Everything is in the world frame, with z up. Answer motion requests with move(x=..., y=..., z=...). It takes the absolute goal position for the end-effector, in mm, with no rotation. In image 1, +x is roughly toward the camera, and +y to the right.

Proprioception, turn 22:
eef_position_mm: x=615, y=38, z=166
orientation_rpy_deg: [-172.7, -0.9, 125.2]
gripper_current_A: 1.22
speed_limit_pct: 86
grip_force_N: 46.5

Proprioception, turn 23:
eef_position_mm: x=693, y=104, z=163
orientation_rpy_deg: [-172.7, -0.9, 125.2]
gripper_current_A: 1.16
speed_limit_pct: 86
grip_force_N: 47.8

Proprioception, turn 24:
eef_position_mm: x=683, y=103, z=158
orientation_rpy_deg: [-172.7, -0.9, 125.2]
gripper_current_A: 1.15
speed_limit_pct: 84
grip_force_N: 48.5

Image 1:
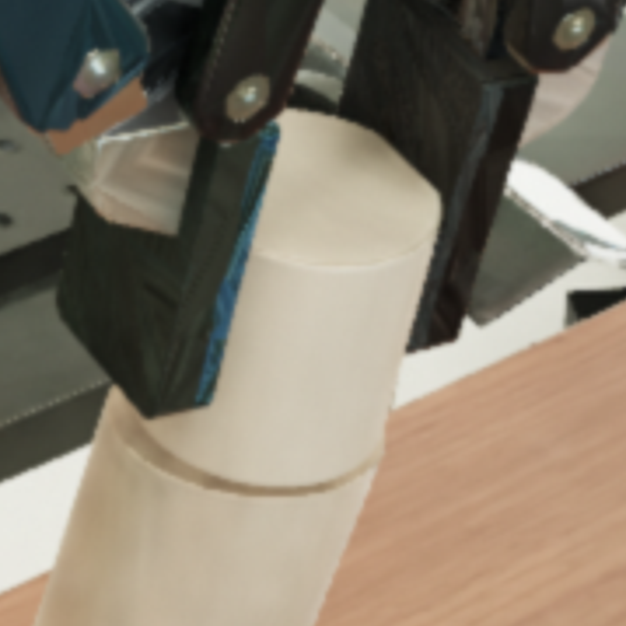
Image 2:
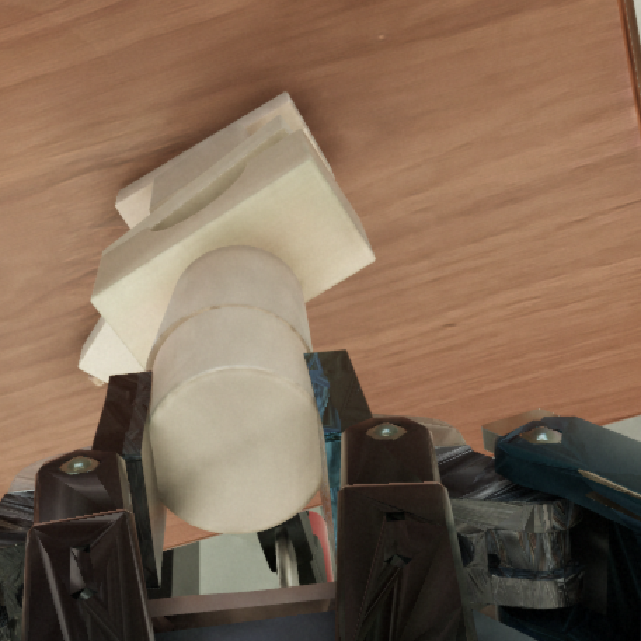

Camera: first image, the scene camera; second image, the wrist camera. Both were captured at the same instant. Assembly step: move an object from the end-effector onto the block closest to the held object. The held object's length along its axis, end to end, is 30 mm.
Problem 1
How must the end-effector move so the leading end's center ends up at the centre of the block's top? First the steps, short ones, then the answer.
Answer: Now at x=683, y=103, z=158
Move by x=-2, y=-1, z=-3
x: 683 - 2 = 681
y: 103 - 1 = 102
z: 158 - 3 = 155
Final answer: move(x=681, y=102, z=155)

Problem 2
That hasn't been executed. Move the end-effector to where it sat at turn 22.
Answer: move(x=615, y=38, z=166)
